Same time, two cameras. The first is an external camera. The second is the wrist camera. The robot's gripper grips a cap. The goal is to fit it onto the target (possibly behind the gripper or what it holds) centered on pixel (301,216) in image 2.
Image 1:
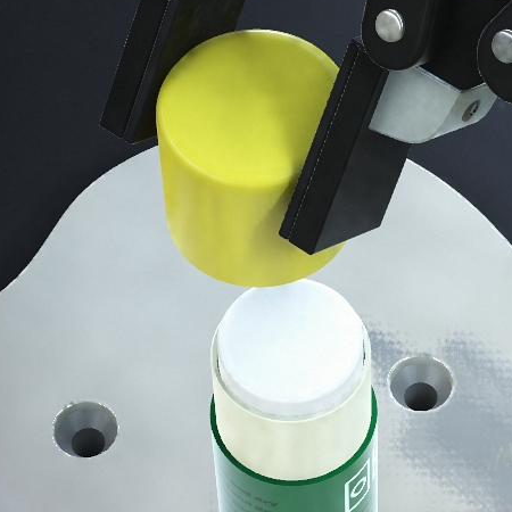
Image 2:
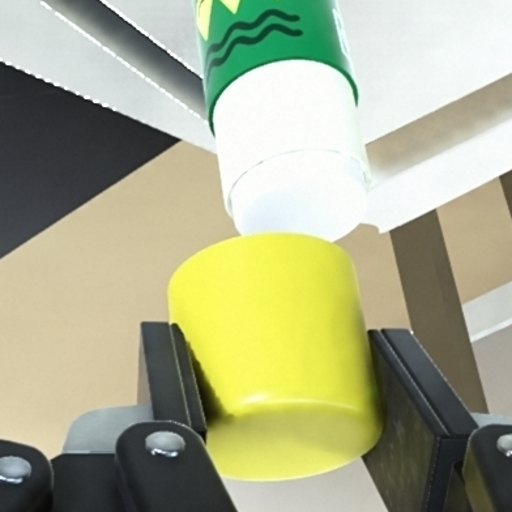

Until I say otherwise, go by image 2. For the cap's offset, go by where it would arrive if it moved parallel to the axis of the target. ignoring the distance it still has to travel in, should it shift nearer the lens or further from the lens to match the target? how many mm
further from the lens, 10 mm

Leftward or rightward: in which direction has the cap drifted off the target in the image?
Leftward

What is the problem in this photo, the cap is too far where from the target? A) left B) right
A

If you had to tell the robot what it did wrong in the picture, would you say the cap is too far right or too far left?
I'd say it's too far left.
